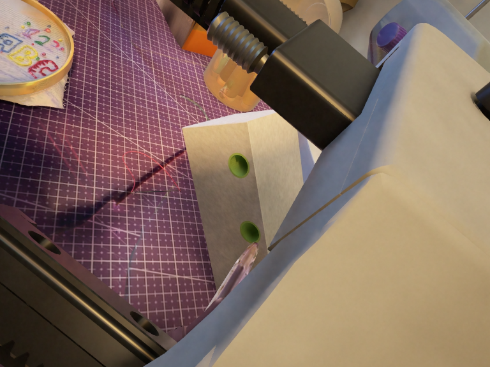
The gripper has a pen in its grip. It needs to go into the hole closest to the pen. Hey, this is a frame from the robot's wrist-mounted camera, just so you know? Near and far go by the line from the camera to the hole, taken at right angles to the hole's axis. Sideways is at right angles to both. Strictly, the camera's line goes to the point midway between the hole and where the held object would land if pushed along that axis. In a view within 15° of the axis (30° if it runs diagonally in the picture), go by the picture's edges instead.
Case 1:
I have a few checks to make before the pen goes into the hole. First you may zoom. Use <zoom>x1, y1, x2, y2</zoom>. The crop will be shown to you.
<zoom>190, 190, 290, 290</zoom>
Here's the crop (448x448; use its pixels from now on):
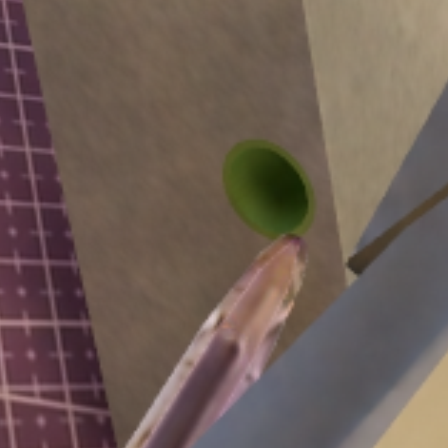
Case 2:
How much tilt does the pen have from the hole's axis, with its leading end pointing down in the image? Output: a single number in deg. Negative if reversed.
-14.8
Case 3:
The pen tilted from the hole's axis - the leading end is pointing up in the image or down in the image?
Up
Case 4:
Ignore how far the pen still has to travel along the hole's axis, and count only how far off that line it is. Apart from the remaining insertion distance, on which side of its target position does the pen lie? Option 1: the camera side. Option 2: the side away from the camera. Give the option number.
1
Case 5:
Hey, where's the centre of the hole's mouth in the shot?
[268, 190]
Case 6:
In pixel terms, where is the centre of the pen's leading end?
[298, 237]
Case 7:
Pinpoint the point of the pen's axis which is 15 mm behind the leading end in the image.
[243, 330]
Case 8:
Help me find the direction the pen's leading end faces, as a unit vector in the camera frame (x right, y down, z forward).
[0.44, -0.56, 0.71]
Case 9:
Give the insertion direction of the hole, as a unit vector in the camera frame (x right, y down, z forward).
[0.56, -0.31, 0.76]
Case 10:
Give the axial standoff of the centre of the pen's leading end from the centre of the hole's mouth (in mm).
3.2
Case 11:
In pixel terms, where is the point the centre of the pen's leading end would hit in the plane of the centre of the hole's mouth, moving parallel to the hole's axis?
[313, 225]
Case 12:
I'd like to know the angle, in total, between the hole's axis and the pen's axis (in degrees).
16.0
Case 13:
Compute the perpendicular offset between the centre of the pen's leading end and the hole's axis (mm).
7.1
